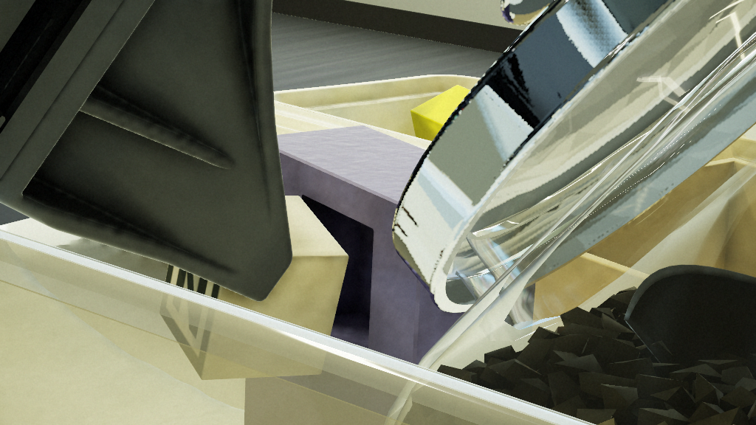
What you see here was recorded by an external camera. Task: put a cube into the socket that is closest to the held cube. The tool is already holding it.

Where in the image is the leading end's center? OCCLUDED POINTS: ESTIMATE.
(310, 284)

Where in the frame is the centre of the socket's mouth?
(334, 277)

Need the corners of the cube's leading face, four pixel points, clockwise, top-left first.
(300, 195), (350, 255), (322, 375), (274, 310)

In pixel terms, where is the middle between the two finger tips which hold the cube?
(247, 240)

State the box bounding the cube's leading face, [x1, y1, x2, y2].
[274, 195, 350, 375]

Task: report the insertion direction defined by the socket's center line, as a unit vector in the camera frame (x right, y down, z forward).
[0.83, -0.12, 0.55]

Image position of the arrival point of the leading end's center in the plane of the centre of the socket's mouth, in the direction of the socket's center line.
(329, 280)

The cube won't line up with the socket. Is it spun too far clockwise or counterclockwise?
It's spun 12.2° too far clockwise.

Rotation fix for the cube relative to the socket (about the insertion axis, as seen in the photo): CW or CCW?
CCW

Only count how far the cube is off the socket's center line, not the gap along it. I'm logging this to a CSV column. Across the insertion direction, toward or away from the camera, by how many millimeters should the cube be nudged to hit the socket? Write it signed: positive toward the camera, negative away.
2

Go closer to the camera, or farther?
Closer.

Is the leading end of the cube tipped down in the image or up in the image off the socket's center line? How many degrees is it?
7.4° down

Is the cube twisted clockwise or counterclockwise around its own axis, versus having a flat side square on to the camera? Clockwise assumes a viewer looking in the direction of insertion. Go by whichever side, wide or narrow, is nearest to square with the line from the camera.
clockwise

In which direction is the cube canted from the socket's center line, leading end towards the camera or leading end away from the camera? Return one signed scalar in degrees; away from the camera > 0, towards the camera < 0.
-5.0

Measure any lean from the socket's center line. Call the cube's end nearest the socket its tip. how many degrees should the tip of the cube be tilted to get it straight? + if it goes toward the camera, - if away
-5.0°
